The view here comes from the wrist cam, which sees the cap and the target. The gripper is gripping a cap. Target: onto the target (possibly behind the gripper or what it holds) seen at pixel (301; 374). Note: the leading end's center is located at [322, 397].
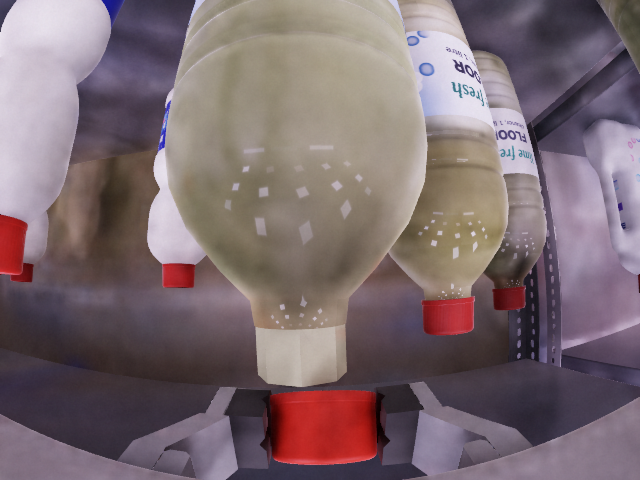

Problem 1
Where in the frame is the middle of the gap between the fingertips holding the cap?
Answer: [322, 407]
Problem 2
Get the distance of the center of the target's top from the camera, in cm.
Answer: 9.4 cm
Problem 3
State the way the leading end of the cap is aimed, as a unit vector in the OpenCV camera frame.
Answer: [-0.03, -0.82, 0.57]
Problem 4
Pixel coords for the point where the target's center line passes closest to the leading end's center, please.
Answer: [302, 397]
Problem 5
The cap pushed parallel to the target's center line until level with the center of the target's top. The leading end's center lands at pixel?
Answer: [321, 373]
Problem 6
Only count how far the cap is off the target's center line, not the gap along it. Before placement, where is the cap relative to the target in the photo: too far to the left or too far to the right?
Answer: It's too far to the right.
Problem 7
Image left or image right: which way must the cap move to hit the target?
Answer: Image left
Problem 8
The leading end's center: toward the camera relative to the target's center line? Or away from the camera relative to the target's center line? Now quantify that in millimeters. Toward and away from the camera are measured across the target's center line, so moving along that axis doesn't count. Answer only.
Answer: toward, 0.4 mm
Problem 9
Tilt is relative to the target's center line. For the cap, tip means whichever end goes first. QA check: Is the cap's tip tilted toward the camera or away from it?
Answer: The tip is tilted 26° away from the camera.
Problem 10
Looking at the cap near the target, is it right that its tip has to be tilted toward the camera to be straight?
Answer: Yes
